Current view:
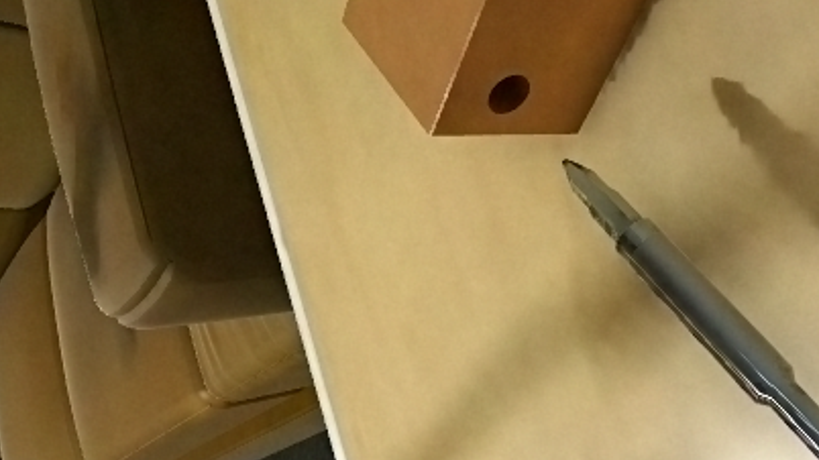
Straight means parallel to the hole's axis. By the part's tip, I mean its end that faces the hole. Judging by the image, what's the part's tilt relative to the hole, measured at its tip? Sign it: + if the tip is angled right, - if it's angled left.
-2°
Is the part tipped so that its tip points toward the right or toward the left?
Its tip points toward the left.
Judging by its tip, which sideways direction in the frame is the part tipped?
Left
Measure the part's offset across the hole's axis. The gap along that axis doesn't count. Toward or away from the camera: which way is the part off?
Toward the camera
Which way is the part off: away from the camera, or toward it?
toward
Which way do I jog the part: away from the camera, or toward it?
away
